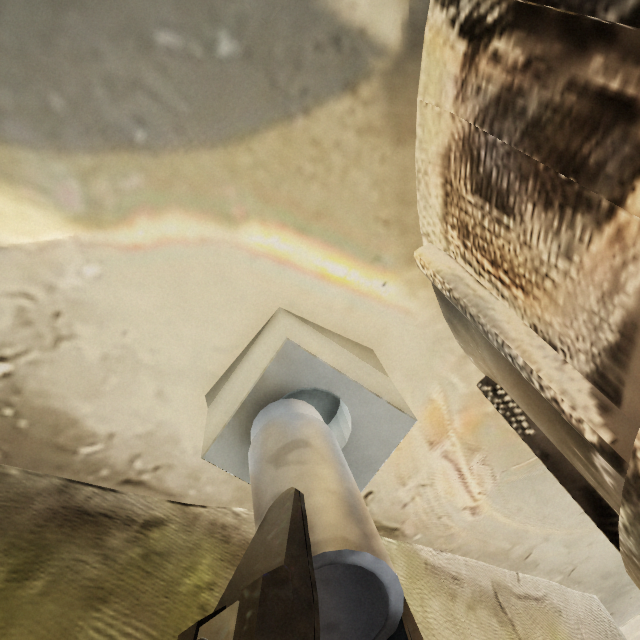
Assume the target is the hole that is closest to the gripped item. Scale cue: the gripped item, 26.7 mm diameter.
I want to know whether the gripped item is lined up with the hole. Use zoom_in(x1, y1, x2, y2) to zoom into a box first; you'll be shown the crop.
zoom_in(110, 290, 460, 640)
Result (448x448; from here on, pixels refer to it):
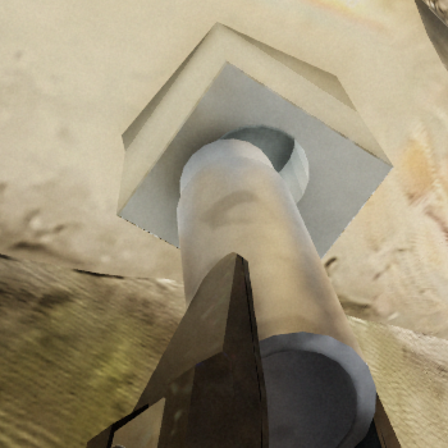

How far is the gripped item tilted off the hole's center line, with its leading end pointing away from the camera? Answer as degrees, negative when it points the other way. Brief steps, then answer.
Leading end at (227, 183)
50 mm back along its center line: (258, 300)
If it were straight, that would be at (248, 310)
The difference has a component of 7.0 px towards the camera
At about 4.58 px/mm, that's 7.0 / 4.58 = 1.5 mm
Its back end leans asin(1.5 / 50) = 2° that way, so its leading end points away from the camera
Answer: 2

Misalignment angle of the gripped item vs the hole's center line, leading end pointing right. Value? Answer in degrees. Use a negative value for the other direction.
-3

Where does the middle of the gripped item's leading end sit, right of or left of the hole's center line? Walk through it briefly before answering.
Leading end at (227, 183), hole at (254, 176)
Gap along the axis ≈ 2.8 mm
Pushed straight in, it lands at (226, 178)
Its miss has a component of 27.6 px left
Scale that way ≈ 3.92 px/mm
Offset = 27.6 / 3.92 = 7.0 mm
Answer: left
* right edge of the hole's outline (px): (308, 164)
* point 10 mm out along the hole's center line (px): (259, 194)
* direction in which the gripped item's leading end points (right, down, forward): [-0.17, -0.24, 0.96]
